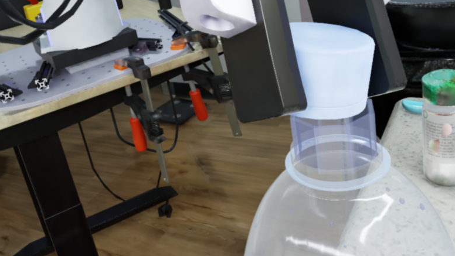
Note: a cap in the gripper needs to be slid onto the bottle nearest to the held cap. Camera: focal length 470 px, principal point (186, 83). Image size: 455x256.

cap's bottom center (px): (310, 97)
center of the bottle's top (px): (331, 108)
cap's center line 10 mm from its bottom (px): (314, 64)
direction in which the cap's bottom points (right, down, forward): [-0.02, 0.93, 0.36]
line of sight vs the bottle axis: 64 degrees
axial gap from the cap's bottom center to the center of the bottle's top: 5.7 mm
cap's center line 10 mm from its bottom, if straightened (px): (306, 64)
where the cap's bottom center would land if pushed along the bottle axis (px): (312, 114)
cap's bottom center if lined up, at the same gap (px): (329, 91)
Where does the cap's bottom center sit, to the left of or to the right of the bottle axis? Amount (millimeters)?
left, 5.4 mm
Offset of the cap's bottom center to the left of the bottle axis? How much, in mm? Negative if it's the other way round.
+5.4
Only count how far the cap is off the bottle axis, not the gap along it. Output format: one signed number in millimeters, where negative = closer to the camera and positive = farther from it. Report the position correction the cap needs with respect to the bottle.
3.0
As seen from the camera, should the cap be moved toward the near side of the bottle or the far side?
far
